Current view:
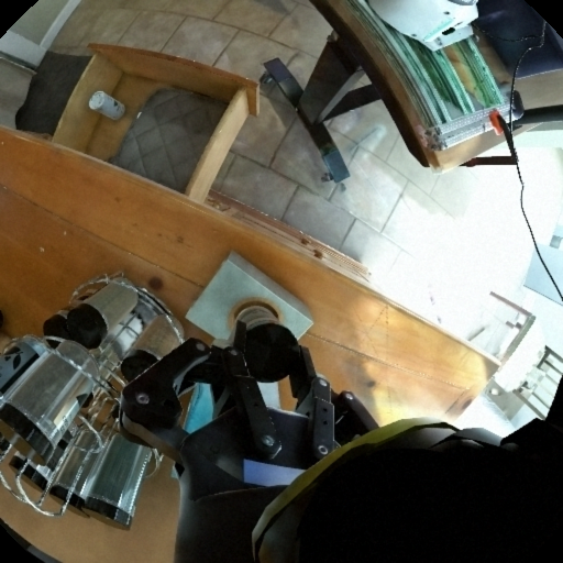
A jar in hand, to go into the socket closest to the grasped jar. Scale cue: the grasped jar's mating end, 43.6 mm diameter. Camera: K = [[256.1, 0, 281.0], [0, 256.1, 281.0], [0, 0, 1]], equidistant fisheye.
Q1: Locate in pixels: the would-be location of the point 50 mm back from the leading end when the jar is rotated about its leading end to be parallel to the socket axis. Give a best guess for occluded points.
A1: (254, 355)

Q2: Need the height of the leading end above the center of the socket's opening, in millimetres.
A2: 7.1 mm

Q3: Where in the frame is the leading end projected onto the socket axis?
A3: (255, 326)

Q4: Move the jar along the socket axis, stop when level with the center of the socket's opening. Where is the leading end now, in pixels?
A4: (255, 323)

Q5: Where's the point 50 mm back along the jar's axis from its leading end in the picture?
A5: (261, 339)

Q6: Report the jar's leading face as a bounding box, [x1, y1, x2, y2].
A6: [234, 306, 275, 346]

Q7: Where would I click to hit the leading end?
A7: (255, 326)

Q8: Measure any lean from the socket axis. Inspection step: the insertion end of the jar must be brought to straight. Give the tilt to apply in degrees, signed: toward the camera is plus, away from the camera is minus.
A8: 16.8°

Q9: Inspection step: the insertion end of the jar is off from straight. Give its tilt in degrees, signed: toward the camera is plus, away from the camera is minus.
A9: -16.8°

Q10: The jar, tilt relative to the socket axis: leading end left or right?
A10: Left

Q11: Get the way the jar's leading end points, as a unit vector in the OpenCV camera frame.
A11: [-0.20, -0.05, 0.98]

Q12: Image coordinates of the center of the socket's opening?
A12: (255, 322)

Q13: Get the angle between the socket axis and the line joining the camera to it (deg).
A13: 28.5°

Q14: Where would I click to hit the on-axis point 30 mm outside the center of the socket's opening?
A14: (255, 337)
